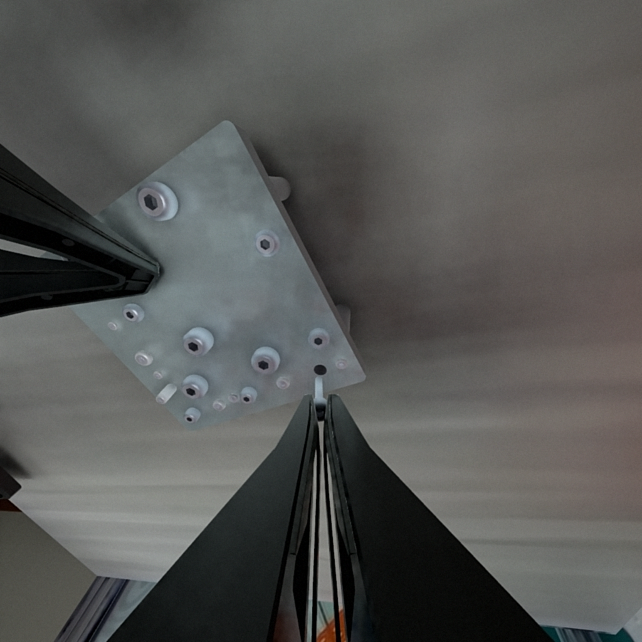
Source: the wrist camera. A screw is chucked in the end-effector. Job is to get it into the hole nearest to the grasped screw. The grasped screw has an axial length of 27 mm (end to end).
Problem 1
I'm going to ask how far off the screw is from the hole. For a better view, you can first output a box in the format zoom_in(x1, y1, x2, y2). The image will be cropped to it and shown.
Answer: zoom_in(250, 320, 360, 430)
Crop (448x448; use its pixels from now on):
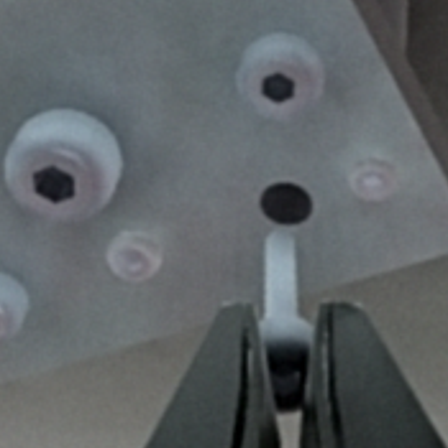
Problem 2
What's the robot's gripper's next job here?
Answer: Tilt the screw's tail end 6 degrees left and 14 degrees farther from the camera, pivoting on its leading end. Move the screw 2.8 mm closer to the camera. Then slide it straight in.
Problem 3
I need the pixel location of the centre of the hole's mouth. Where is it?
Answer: [286, 204]
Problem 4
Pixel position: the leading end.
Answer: [279, 240]
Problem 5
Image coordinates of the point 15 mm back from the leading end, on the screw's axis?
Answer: [281, 308]
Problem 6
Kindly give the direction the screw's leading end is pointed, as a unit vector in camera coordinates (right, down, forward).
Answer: [-0.02, -0.25, 0.97]
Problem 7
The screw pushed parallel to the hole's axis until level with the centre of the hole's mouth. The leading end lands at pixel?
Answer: [283, 222]
